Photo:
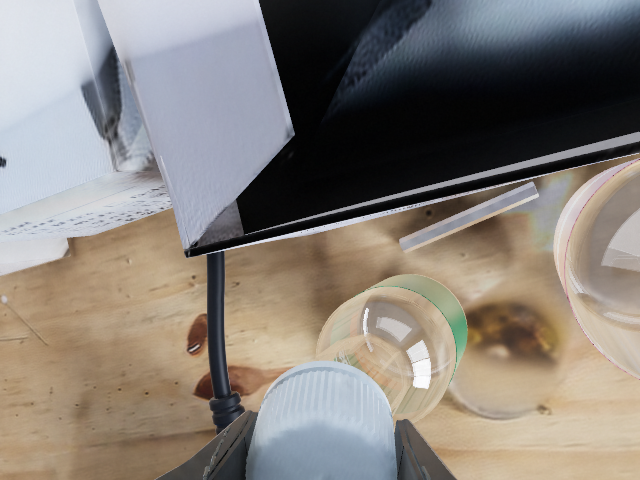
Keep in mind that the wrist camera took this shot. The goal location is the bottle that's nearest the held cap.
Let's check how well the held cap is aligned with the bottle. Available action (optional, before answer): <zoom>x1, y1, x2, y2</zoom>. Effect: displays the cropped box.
<zoom>220, 260, 440, 480</zoom>
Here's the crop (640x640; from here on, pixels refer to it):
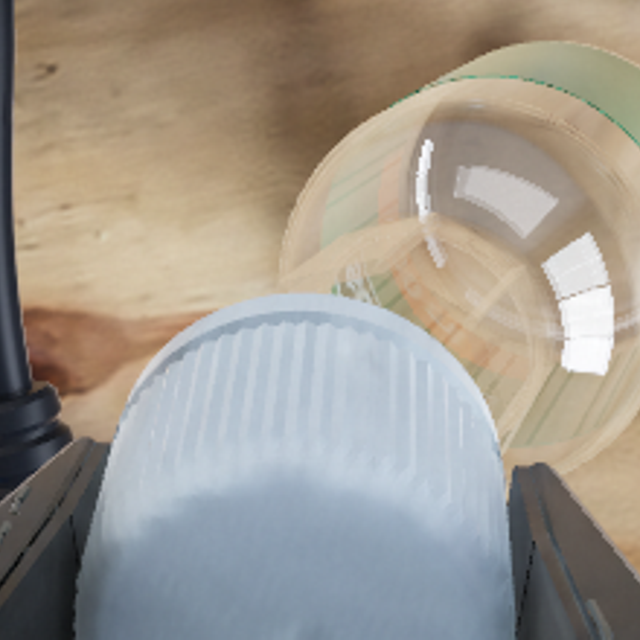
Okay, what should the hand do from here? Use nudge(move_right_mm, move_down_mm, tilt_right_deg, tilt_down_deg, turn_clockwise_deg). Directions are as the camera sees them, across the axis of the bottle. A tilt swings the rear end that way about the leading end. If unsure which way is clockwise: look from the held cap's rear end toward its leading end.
nudge(0.1, -0.4, -15, -11, 0)
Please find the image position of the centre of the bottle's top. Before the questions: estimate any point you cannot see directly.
(365, 401)
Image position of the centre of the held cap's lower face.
(307, 469)
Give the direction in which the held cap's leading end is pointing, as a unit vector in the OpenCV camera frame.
[0.06, -0.26, 0.96]
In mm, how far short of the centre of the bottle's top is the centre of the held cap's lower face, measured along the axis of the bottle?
16.6 mm
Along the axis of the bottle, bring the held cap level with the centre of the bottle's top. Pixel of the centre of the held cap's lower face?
(364, 406)
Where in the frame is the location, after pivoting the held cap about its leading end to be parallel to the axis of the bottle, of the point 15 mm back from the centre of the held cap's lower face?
(243, 539)
